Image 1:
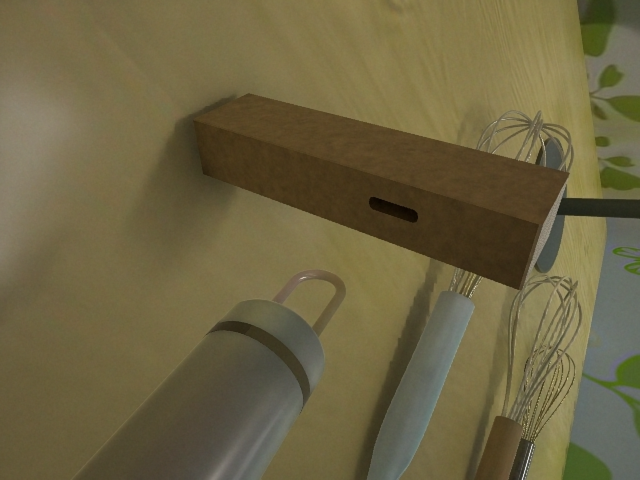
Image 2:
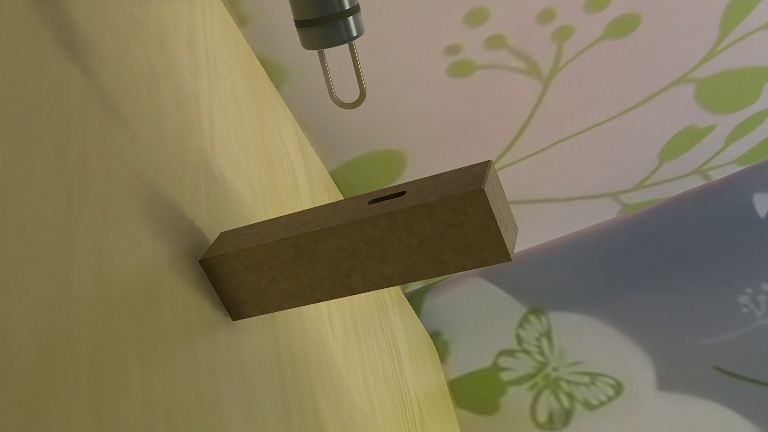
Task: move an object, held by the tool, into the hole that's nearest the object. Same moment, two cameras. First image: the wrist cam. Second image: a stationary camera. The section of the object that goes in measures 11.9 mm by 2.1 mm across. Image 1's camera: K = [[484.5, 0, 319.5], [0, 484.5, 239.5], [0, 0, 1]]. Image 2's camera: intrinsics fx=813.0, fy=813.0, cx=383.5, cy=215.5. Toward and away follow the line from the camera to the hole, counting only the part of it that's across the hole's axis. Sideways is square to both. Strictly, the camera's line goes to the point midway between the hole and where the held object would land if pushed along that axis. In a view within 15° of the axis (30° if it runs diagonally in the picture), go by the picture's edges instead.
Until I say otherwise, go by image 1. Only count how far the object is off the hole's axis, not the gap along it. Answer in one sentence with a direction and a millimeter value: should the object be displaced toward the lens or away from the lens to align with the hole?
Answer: It should be displaced 1.7 mm away from the lens.
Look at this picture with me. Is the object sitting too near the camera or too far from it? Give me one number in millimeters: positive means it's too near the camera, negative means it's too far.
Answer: +1.7 mm
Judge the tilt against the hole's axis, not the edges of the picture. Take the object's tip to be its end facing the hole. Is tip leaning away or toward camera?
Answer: away
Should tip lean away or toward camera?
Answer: toward
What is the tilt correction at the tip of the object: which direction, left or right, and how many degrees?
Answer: Right, 5°
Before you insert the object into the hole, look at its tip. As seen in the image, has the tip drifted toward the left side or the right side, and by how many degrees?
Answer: The left side, 5 degrees
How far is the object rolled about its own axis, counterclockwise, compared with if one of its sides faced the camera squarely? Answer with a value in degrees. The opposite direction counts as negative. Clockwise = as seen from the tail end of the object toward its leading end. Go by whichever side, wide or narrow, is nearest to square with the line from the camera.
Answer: 27
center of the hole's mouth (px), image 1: (392, 209)
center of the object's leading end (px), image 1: (328, 272)
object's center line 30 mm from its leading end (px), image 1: (247, 379)
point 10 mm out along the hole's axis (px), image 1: (372, 229)
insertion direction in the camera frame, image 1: [0.56, -0.51, 0.66]
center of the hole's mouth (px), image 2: (386, 197)
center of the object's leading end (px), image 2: (352, 109)
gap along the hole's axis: 29.9 mm
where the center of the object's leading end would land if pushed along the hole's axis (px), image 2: (390, 194)
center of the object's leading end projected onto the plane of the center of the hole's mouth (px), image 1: (395, 204)
